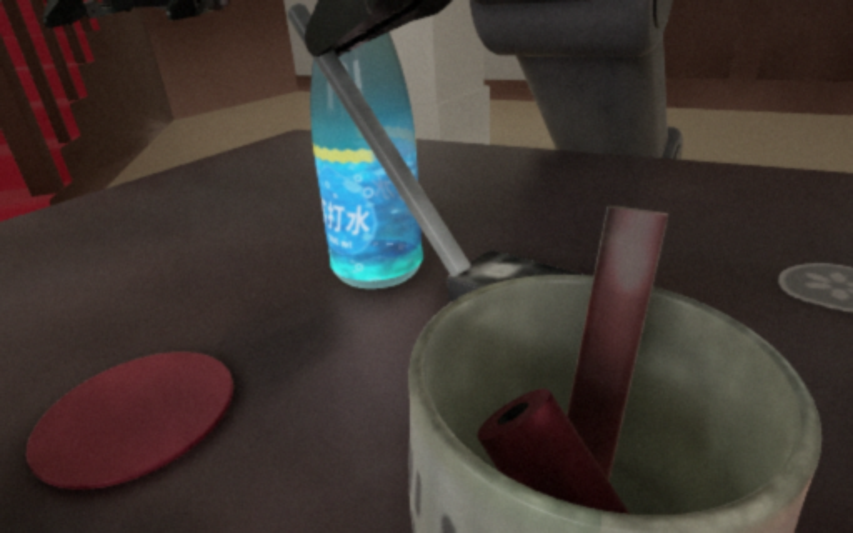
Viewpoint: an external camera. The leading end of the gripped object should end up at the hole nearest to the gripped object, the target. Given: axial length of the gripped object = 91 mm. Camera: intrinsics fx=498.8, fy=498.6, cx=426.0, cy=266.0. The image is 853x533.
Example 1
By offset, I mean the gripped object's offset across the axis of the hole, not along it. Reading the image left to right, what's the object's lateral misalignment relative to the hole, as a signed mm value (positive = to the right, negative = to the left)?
+9 mm
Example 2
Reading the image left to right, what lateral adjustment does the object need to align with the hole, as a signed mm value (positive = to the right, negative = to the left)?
-9 mm
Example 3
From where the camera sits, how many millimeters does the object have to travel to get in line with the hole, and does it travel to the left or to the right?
9 mm, to the left
